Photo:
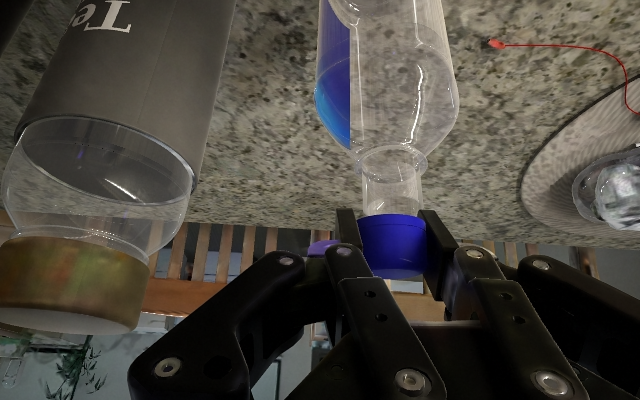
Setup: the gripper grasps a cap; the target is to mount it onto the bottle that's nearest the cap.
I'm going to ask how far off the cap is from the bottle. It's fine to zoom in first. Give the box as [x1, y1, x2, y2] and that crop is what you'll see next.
[310, 170, 440, 300]
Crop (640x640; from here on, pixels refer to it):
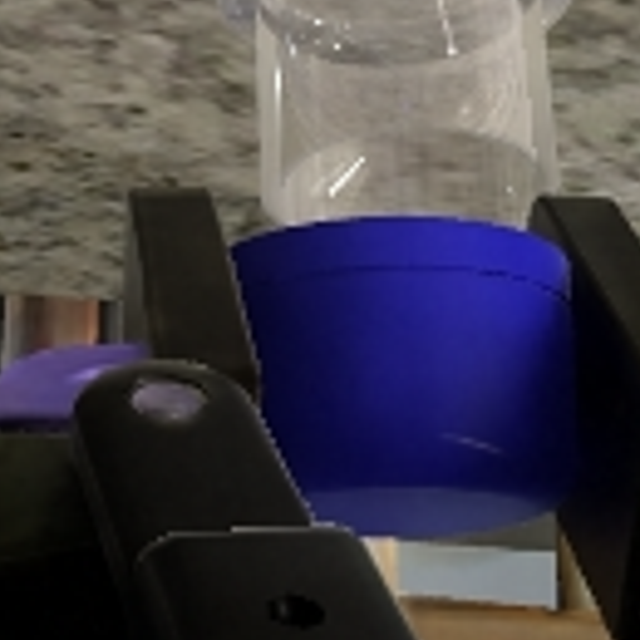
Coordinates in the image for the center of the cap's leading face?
(381, 272)
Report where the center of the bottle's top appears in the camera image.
(408, 192)
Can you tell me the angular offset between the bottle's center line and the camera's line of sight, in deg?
63 degrees
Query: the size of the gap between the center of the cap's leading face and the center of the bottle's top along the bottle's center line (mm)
8.7 mm
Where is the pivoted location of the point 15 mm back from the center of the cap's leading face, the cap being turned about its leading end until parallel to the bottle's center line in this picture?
(390, 445)
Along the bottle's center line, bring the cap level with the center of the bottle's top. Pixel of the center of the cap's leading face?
(376, 179)
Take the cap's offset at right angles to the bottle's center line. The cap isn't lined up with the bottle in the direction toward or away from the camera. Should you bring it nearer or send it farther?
Farther
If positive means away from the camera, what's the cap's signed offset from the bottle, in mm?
-2.8 mm
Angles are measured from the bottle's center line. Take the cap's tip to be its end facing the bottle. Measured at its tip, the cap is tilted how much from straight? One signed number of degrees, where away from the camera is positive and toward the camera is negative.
-8°
